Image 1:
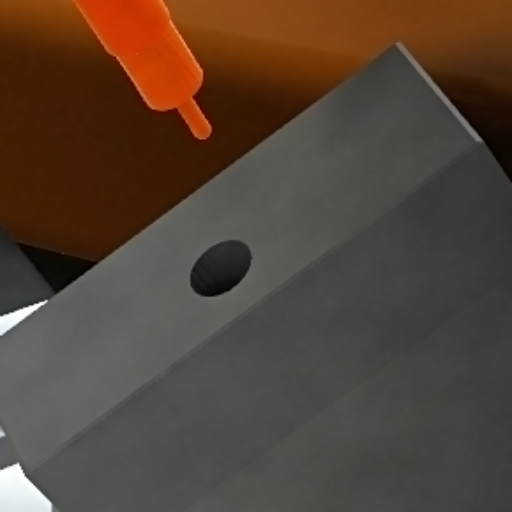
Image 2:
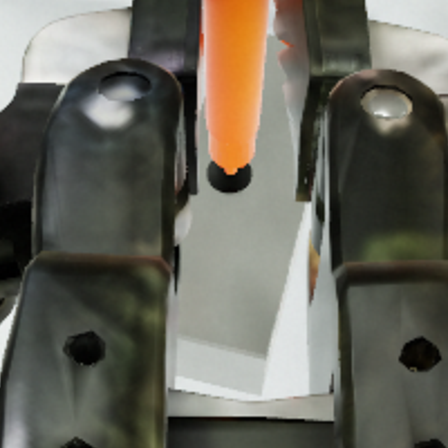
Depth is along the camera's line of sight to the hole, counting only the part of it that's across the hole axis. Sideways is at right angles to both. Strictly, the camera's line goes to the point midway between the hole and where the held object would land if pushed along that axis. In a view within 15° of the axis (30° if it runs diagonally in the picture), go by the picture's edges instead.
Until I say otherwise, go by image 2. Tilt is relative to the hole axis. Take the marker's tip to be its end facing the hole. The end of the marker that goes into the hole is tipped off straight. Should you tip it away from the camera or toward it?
toward
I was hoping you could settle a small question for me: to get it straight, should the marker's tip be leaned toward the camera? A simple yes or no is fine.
Yes
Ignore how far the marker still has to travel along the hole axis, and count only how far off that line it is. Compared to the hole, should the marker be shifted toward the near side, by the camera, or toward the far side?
Toward the far side, 9 mm.
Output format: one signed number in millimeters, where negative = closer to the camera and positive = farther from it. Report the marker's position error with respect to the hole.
-9
